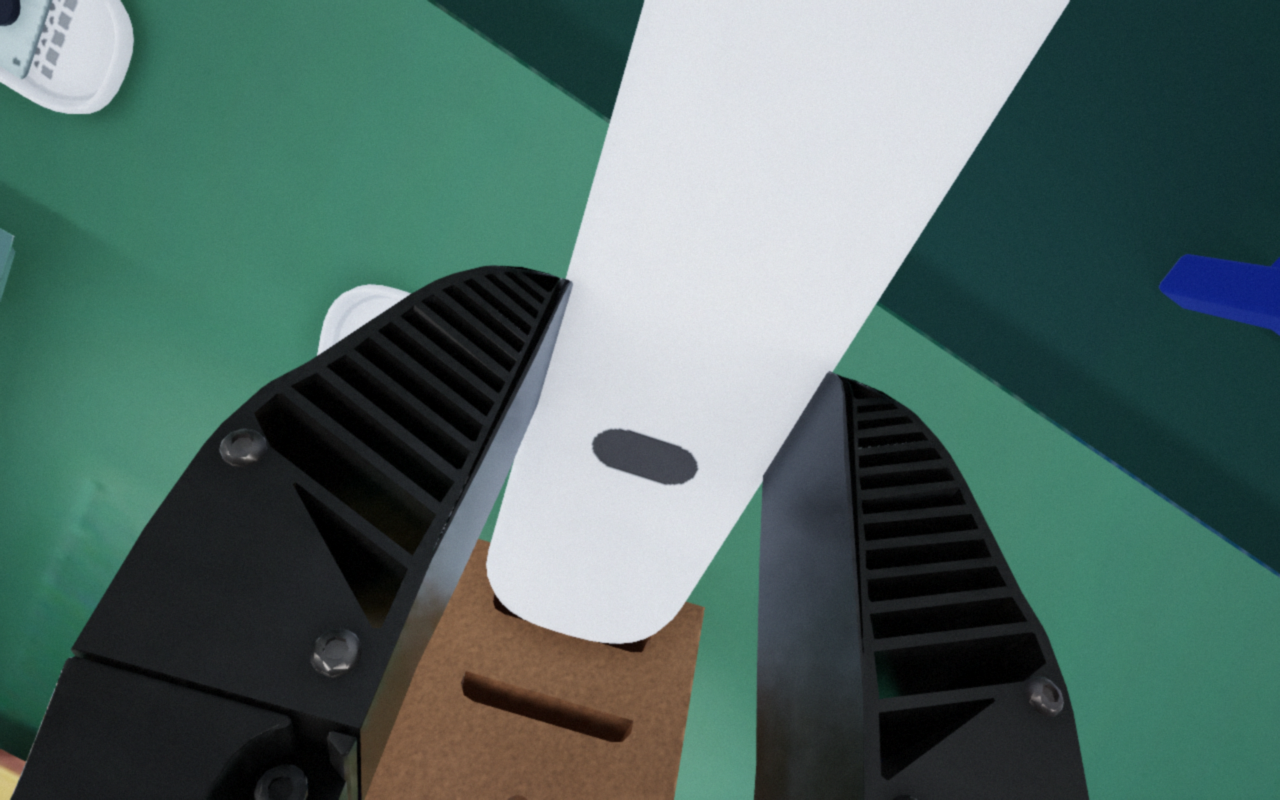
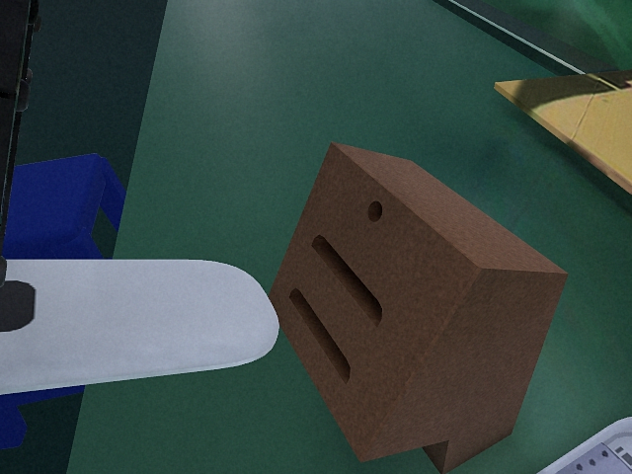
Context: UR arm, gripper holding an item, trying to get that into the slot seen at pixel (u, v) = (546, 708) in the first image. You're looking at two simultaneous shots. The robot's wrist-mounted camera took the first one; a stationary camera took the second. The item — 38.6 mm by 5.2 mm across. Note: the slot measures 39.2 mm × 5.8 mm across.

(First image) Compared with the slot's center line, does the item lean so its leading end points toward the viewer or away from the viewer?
Toward
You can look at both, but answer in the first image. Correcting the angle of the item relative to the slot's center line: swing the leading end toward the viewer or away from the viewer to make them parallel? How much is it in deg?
Away, 6°
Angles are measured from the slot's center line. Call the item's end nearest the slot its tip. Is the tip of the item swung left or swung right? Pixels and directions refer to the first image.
It's swung left.
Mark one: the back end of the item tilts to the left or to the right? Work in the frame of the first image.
right
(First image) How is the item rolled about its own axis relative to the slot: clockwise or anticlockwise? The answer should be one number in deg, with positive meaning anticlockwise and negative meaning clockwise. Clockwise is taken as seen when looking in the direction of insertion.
2
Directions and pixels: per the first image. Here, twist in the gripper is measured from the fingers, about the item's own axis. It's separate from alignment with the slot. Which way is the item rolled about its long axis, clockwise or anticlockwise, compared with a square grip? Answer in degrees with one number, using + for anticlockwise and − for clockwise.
1
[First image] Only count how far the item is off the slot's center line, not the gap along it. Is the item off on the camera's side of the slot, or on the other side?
the other side
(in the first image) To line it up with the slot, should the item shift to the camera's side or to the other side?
the camera's side
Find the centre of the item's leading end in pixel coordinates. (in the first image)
(564, 627)
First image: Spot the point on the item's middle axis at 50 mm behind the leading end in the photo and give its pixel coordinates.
(631, 479)
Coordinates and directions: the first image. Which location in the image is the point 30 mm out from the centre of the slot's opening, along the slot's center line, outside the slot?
(567, 655)
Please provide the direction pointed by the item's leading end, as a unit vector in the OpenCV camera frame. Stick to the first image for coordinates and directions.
[-0.29, 0.68, 0.67]
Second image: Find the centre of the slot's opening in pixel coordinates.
(344, 274)
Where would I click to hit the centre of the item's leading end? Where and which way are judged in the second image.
(270, 302)
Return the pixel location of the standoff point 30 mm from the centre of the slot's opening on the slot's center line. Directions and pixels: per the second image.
(252, 270)
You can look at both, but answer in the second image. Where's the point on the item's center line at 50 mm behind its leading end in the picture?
(58, 313)
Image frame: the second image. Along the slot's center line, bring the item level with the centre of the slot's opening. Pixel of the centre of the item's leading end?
(335, 302)
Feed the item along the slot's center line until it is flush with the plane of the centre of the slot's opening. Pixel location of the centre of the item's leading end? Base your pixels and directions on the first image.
(549, 667)
